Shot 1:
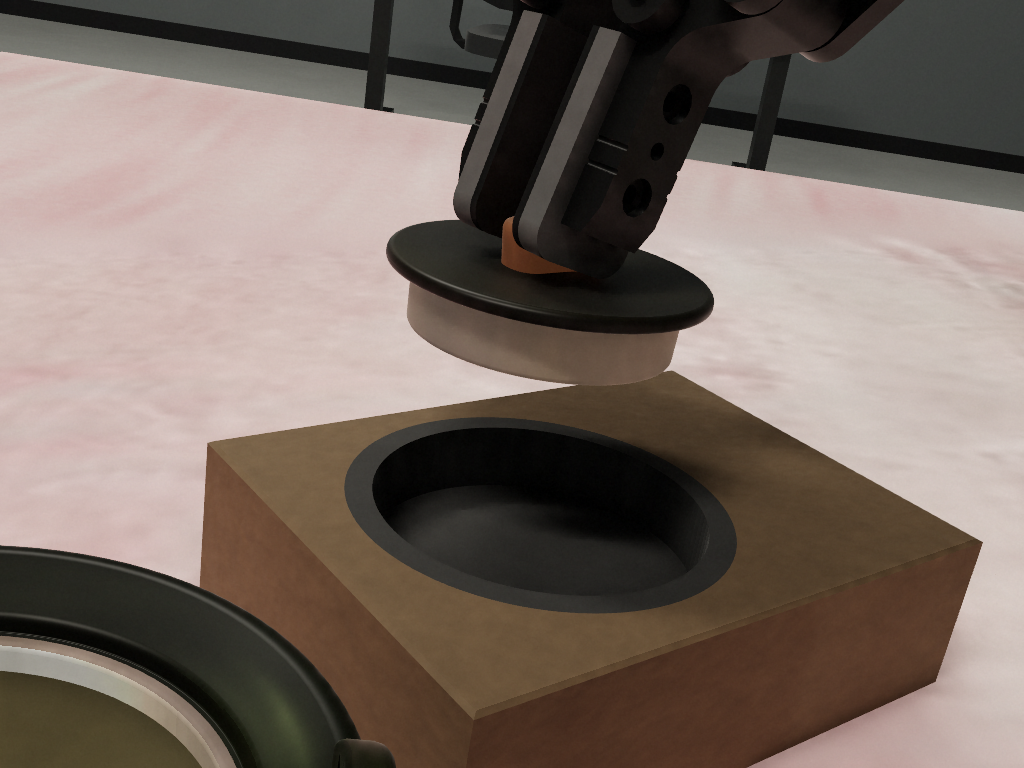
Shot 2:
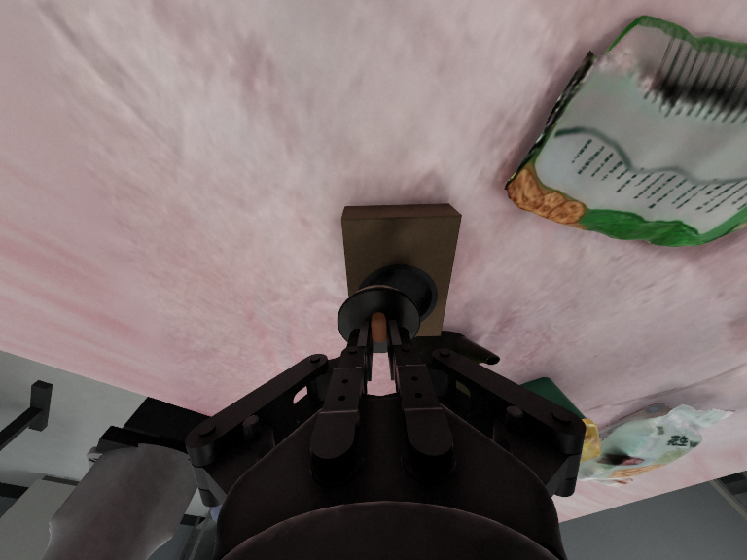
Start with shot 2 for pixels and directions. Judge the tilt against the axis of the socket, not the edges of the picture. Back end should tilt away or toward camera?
away
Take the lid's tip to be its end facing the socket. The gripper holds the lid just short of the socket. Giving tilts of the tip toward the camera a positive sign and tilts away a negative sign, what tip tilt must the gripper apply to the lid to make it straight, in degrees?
+2°
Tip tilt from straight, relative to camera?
2° away from the camera.
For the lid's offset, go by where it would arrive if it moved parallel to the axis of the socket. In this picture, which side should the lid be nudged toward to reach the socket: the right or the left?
It should be nudged toward the right.
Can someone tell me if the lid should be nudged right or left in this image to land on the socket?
It should be nudged right.
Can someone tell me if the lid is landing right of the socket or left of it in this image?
It's landing left of it.
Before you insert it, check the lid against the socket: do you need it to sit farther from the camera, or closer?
Farther
